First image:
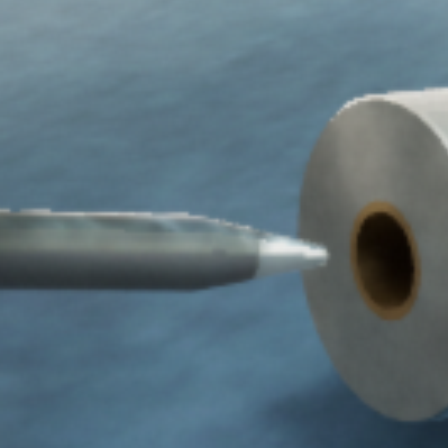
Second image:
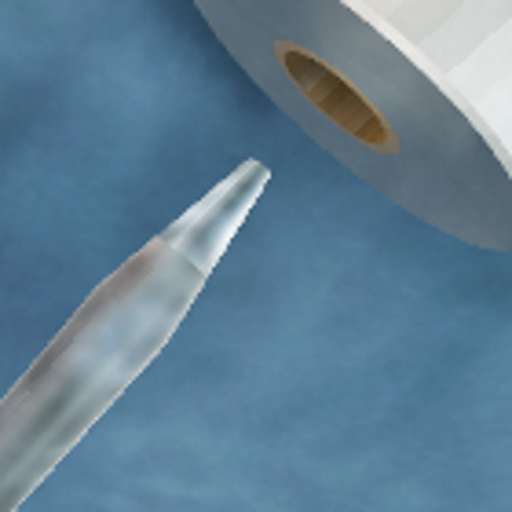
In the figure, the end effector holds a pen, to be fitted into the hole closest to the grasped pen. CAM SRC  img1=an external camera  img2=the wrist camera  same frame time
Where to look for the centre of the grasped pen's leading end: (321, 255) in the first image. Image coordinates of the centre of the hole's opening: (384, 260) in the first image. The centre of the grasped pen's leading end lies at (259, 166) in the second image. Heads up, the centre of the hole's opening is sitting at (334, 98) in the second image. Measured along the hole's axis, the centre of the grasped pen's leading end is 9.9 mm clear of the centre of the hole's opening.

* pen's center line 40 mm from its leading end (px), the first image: (53, 251)
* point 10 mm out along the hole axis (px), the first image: (324, 270)
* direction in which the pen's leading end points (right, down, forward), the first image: [0.78, 0.03, 0.62]
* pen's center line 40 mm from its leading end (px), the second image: (19, 443)
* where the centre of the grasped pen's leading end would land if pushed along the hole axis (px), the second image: (337, 93)
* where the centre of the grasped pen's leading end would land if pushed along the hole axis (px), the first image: (380, 246)
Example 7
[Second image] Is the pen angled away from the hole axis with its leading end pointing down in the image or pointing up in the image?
up
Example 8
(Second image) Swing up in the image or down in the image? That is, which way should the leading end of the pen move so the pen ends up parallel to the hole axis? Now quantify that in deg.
down, 6 deg
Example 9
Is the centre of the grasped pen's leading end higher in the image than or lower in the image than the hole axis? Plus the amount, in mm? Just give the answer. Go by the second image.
higher, 0.1 mm
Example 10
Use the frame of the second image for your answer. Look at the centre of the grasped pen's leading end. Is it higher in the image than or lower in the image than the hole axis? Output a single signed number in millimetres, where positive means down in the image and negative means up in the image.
-0.1
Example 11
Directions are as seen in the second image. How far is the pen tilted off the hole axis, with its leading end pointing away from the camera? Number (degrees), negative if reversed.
7
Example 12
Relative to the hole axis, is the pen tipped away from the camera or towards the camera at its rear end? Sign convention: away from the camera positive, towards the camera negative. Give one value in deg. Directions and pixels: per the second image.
-7
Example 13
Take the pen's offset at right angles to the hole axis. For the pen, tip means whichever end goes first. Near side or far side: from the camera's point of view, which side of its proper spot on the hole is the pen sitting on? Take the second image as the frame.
Near side
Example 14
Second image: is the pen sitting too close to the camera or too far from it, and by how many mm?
too close to the camera, 2.1 mm
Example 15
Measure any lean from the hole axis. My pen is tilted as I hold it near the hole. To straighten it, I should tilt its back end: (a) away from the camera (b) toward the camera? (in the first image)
a
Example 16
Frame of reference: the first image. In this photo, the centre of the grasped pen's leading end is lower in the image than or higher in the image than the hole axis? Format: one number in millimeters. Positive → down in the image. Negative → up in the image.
-2.1
